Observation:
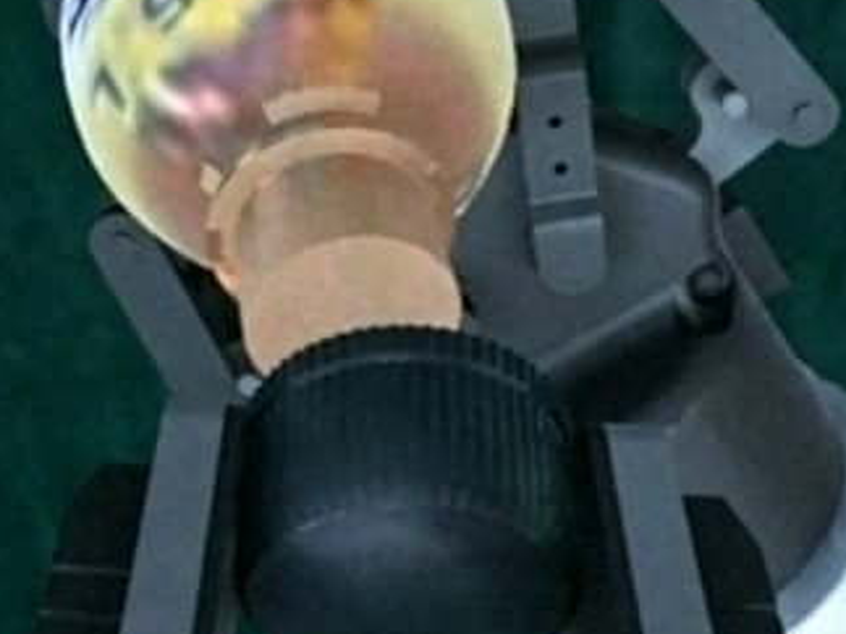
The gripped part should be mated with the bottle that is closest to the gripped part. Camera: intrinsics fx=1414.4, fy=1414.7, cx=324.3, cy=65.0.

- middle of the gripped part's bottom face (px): x=405, y=436
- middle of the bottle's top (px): x=353, y=322
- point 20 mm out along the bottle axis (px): x=385, y=459
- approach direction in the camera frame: [-0.14, -0.54, 0.83]
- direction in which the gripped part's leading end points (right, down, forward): [0.04, -0.60, 0.80]
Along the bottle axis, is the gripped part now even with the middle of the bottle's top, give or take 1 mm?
no
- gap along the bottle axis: 27.6 mm
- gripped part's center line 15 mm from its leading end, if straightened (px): x=440, y=572
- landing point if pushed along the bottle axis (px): x=357, y=242
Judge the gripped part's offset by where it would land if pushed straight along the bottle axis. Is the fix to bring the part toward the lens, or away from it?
Away from the lens, 11.3 mm.
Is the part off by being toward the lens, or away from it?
Toward the lens, 11.3 mm.
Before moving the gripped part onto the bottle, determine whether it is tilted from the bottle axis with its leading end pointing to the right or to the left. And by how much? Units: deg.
right, 11.0 degrees
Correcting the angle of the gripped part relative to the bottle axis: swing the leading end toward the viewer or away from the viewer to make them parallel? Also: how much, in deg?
away, 1.9 degrees
